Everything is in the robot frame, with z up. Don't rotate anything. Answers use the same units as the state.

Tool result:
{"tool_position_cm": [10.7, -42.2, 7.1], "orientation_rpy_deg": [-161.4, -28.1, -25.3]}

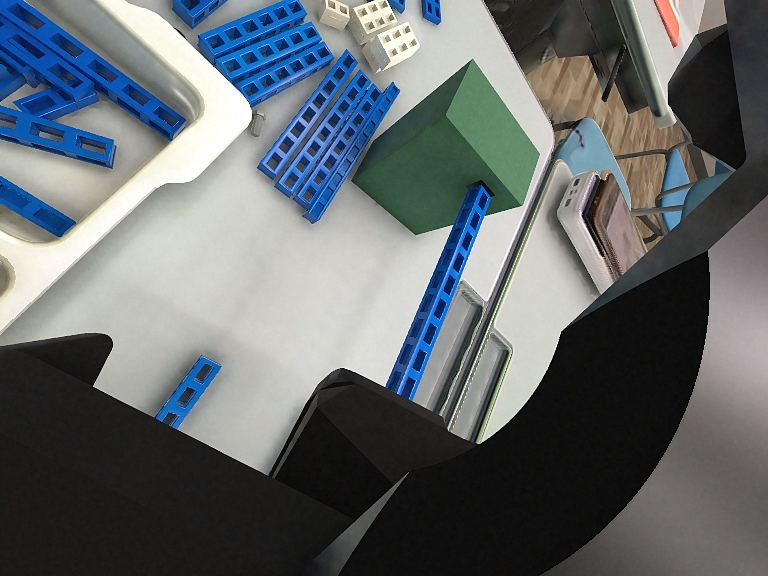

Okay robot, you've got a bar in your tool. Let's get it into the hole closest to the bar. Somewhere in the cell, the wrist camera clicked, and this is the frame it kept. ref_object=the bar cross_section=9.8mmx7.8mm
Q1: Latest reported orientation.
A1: [-161.4, -28.1, -25.3]
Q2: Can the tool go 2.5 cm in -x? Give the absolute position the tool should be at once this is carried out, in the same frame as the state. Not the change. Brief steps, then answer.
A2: Now at [10.7, -42.2, 7.1]
Move by [-2.5, 0.0, 0.0]
x: 10.7 - 2.5 = 8.2
y: -42.2 + 0.0 = -42.2
z: 7.1 + 0.0 = 7.1
So: [8.2, -42.2, 7.1]
